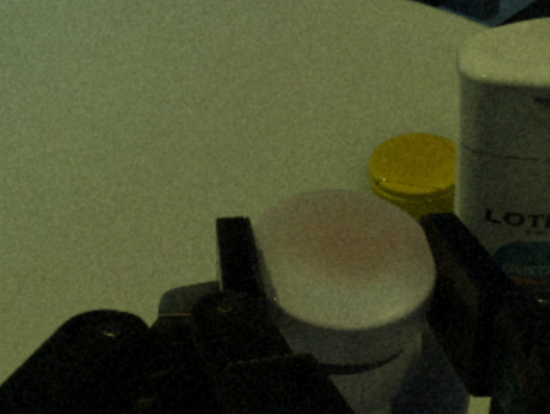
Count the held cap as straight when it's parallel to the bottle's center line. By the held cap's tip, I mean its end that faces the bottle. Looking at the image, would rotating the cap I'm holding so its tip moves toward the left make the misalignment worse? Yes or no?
Yes
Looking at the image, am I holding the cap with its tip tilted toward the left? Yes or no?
Yes
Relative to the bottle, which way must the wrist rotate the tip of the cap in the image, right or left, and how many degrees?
Right, 9.2 degrees
